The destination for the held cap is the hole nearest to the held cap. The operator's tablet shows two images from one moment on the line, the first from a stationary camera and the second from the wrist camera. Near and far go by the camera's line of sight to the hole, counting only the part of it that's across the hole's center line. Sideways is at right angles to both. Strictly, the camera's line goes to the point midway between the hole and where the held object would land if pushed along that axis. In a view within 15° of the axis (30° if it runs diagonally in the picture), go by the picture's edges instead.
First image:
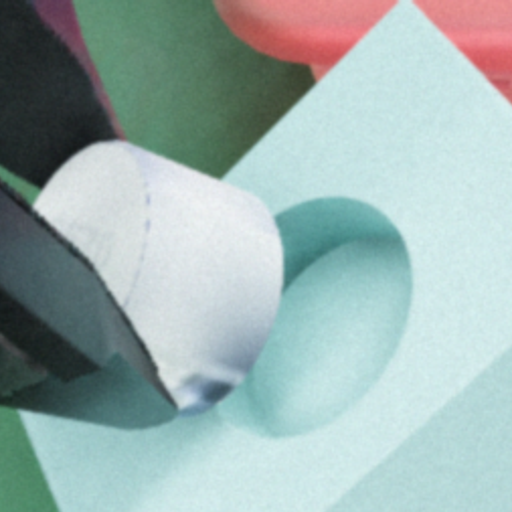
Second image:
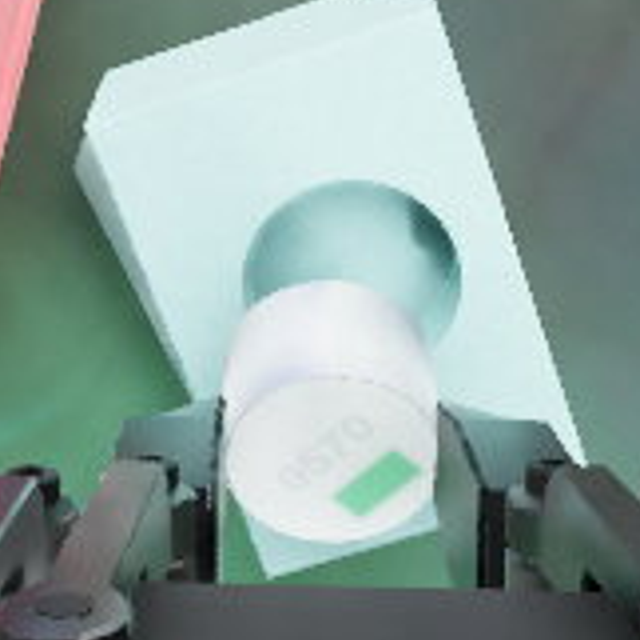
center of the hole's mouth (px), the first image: (299, 314)
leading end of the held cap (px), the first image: (203, 303)
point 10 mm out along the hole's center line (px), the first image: (255, 285)
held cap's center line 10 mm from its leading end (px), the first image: (144, 282)
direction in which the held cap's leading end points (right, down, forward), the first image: [0.75, 0.26, 0.61]
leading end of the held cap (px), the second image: (326, 365)
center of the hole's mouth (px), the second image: (351, 284)
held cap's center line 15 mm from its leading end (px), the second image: (329, 430)
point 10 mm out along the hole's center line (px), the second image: (354, 311)
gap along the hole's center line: 6.9 mm
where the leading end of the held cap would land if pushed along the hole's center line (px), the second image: (325, 344)
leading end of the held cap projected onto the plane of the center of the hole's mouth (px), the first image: (234, 322)
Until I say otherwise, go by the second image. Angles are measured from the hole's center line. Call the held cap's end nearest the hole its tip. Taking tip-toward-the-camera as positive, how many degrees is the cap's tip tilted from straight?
12 degrees
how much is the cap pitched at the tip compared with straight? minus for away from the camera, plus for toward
+12°
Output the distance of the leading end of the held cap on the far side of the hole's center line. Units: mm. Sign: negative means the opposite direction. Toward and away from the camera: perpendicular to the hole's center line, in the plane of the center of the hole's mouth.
10.1
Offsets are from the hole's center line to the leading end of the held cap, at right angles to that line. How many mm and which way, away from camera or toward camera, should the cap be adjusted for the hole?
10.1 mm toward the camera.
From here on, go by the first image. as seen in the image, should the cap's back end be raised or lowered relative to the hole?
it should be raised.
